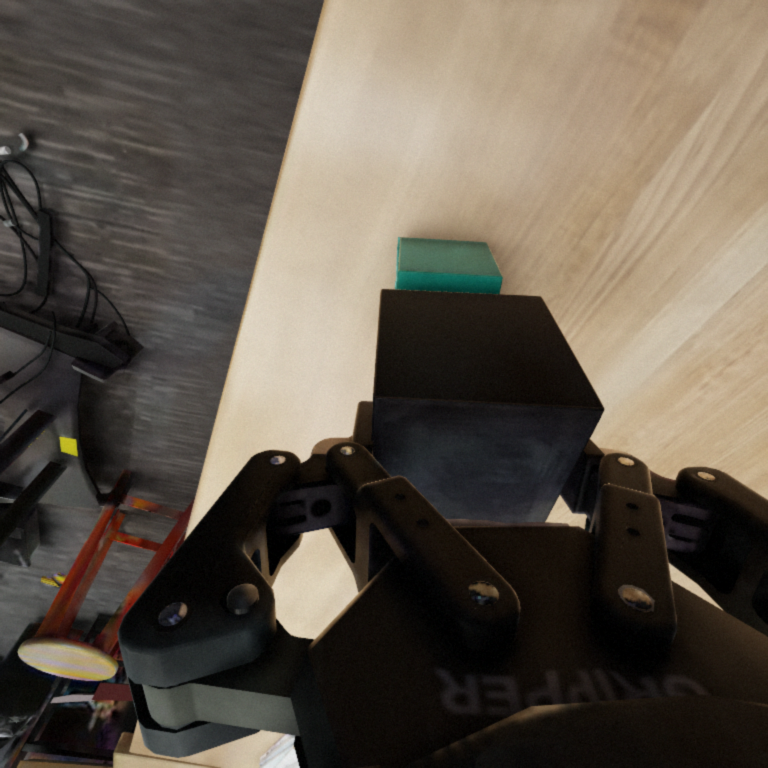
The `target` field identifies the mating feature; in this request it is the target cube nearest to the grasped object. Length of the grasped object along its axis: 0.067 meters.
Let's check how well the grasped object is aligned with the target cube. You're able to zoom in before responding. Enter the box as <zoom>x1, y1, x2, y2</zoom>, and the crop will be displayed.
<zoom>330, 150, 650, 470</zoom>
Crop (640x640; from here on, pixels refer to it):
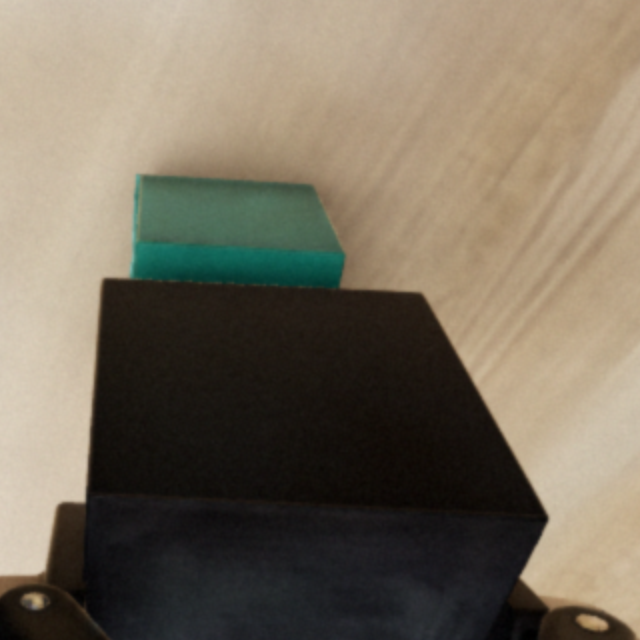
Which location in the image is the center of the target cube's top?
x=227, y=344
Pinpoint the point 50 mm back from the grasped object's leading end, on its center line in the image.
x=265, y=576
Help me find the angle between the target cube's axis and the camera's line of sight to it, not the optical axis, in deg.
28°
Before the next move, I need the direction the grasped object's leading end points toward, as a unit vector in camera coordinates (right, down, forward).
[0.03, -0.64, 0.77]
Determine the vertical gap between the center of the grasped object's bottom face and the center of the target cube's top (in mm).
5.8 mm
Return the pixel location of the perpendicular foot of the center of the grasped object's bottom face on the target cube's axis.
x=229, y=357
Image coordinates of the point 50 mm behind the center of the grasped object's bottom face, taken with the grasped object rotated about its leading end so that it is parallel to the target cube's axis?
x=259, y=565
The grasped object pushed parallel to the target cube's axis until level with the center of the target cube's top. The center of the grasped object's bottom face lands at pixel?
x=237, y=400
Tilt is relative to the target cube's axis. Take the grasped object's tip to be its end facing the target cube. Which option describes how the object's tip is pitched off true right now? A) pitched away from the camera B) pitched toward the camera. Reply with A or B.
B
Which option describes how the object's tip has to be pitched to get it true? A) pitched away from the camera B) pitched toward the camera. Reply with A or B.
A
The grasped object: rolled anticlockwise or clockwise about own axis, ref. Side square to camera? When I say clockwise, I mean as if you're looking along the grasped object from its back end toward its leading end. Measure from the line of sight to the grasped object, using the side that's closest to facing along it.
Clockwise
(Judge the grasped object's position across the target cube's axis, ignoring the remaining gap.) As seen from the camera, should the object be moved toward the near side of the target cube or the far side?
near
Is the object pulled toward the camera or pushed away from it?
pushed
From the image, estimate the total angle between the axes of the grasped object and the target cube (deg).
4°
